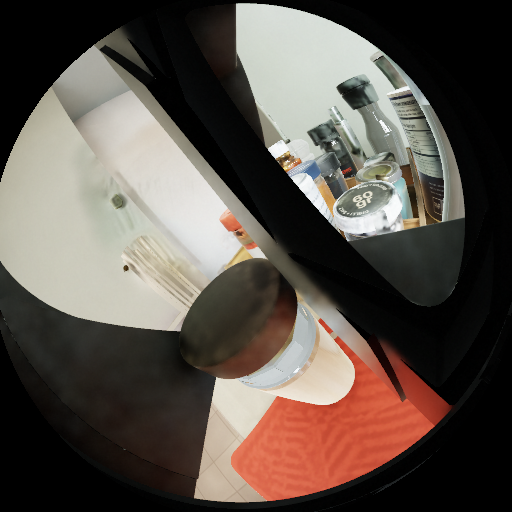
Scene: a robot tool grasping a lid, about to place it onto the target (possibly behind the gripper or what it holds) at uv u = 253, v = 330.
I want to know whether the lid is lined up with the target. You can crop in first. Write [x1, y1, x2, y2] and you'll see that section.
[160, 270, 320, 430]
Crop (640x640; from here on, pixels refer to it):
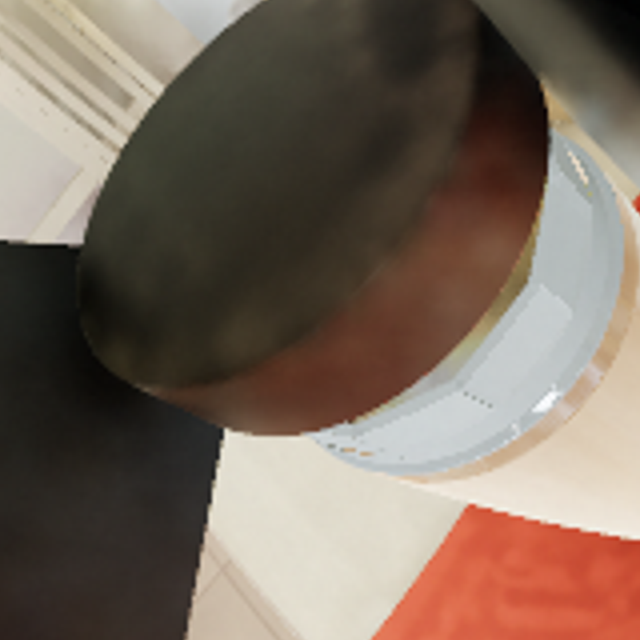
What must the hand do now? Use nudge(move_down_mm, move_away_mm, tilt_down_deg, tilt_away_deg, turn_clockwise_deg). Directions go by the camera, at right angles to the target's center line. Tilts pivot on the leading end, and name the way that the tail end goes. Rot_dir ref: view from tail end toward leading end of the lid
nudge(-0.1, -0.4, 0, 1, 0)
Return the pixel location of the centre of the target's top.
[372, 240]
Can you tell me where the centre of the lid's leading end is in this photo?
[327, 207]
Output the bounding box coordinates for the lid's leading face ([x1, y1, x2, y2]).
[160, 19, 552, 439]
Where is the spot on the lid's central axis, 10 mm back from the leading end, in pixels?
[261, 154]
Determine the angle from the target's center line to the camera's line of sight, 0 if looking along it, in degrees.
49
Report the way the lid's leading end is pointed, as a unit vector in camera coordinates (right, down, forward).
[0.59, 0.68, 0.43]
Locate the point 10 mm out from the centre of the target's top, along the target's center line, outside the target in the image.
[312, 194]
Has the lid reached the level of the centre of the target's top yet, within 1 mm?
No
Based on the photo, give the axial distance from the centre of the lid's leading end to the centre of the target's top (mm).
7.3
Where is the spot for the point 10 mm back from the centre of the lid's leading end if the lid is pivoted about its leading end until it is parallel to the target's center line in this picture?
[261, 154]
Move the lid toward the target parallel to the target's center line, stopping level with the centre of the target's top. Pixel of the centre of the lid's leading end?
[370, 239]
